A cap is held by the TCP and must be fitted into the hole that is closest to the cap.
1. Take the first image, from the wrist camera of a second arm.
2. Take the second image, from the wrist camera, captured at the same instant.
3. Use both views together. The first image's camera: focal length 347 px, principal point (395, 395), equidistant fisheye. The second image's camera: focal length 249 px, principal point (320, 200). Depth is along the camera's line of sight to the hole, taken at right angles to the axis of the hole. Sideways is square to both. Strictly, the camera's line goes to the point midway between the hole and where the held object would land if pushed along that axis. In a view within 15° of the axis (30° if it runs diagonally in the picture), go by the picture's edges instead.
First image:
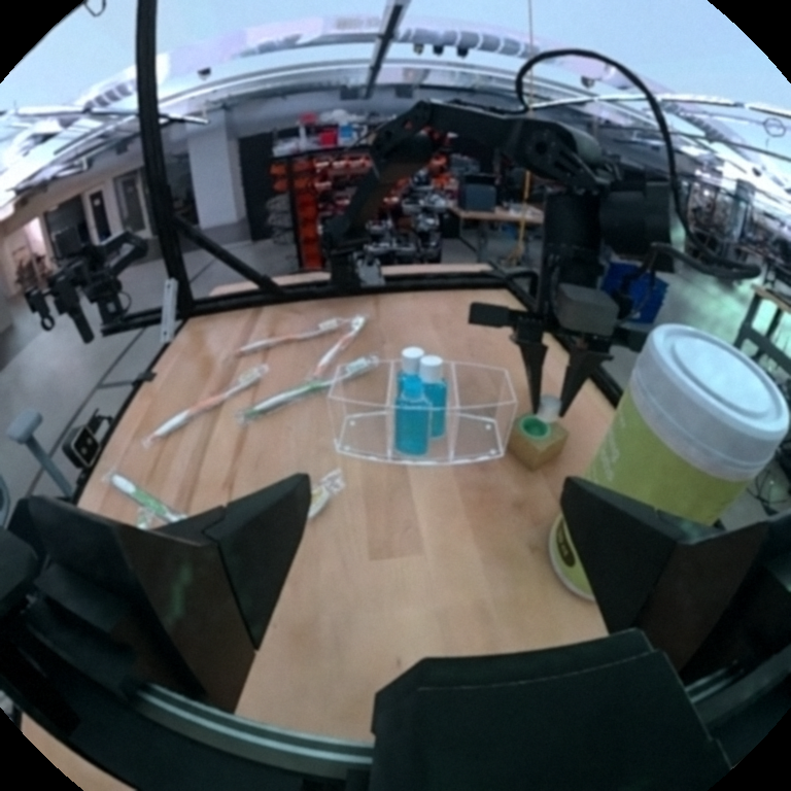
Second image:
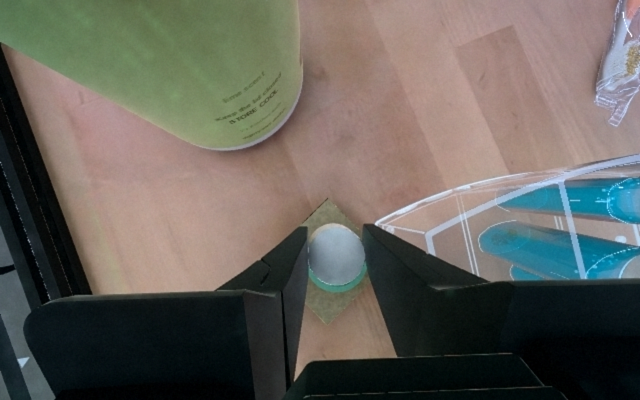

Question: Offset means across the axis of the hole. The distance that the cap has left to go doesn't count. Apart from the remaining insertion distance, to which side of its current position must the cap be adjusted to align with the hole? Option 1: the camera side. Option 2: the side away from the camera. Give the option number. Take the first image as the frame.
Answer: 2
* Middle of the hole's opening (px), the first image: (535, 426)
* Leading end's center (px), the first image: (546, 414)
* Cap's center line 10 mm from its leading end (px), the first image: (548, 407)
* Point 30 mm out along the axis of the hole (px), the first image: (542, 405)
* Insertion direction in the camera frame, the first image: [0.02, 0.78, 0.63]
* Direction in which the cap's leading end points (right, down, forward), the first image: [0.01, 0.77, 0.63]
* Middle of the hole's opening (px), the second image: (336, 260)
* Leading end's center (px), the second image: (333, 249)
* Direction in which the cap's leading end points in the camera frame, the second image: [-0.02, 0.05, 1.00]
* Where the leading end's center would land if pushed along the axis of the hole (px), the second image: (329, 241)
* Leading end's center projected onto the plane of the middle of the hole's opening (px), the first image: (539, 434)
